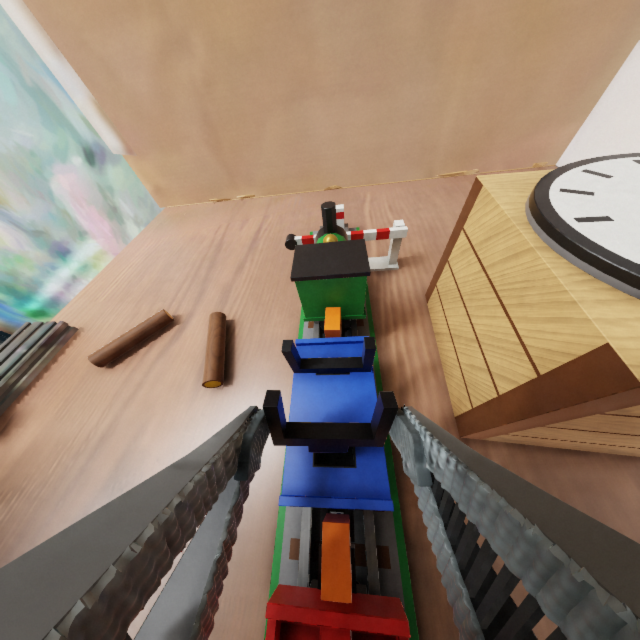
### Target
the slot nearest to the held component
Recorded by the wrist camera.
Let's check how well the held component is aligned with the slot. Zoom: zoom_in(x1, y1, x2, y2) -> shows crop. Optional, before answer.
zoom_in(280, 360, 400, 480)
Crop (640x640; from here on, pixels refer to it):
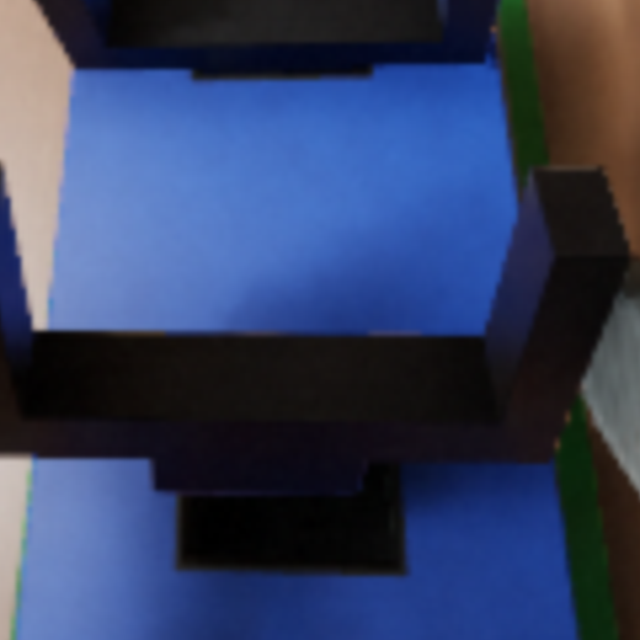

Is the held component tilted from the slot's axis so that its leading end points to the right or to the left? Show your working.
Leading end at (254, 459)
30 mm back along its center line: (263, 296)
If it were straight, that would be at (220, 425)
The difference has a component of 42.2 px to the right
At about 12.33 px/mm, that's 42.2 / 12.33 = 3.4 mm
Its rear end leans asin(3.4 / 30) = 7° that way, so its leading end points to the left
Answer: Left

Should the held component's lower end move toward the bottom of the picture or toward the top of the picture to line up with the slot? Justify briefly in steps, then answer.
Leading end at (254, 459), slot at (288, 503)
Gap along the axis ≈ 10.0 mm
Pushed straight in, it lands at (263, 467)
Its miss has a component of 36.8 px toward the top of the picture
Scale that way ≈ 11.18 px/mm
Offset = 36.8 / 11.18 = 3.3 mm
Answer: Down

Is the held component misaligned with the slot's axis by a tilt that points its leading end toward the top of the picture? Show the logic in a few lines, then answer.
Leading end at (254, 459)
30 mm back along its center line: (263, 296)
If it were straight, that would be at (220, 425)
The difference has a component of 131.2 px toward the top of the picture
At about 13.86 px/mm, that's 131.2 / 13.86 = 9.5 mm
Its rear end leans asin(9.5 / 30) = 18° that way, so its leading end points toward the bottom of the picture
Answer: No
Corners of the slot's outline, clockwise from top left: (187, 448), (389, 450), (396, 563), (184, 558)
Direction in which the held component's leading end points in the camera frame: [0.00, 0.81, 0.58]
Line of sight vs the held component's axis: 23 deg
